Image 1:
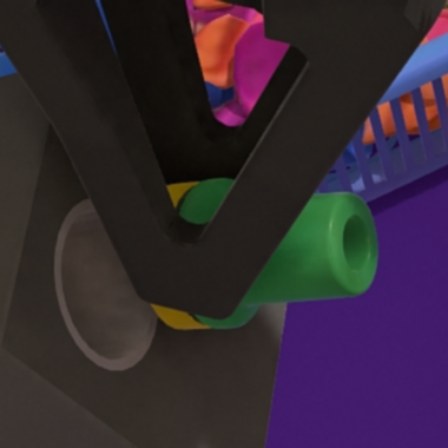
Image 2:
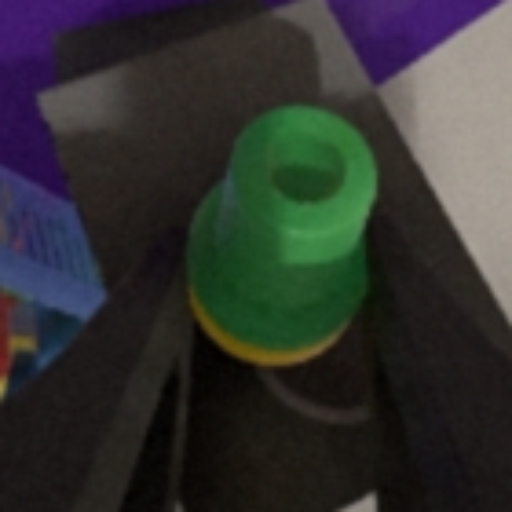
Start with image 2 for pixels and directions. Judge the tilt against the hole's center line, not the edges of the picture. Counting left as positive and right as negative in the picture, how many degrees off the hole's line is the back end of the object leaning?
-2°

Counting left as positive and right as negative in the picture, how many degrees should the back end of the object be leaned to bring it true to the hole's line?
2°

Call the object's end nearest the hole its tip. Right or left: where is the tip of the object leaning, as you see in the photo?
left

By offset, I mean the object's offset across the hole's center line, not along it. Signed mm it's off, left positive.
9.5 mm

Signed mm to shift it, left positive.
-9.5 mm

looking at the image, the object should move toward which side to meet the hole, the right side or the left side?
the right side

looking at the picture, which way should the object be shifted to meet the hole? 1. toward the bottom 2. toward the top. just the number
1

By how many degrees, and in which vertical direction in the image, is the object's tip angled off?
5° down

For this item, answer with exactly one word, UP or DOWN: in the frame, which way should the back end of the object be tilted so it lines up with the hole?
DOWN

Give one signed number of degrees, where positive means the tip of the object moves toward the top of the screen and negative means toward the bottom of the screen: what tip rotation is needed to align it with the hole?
5
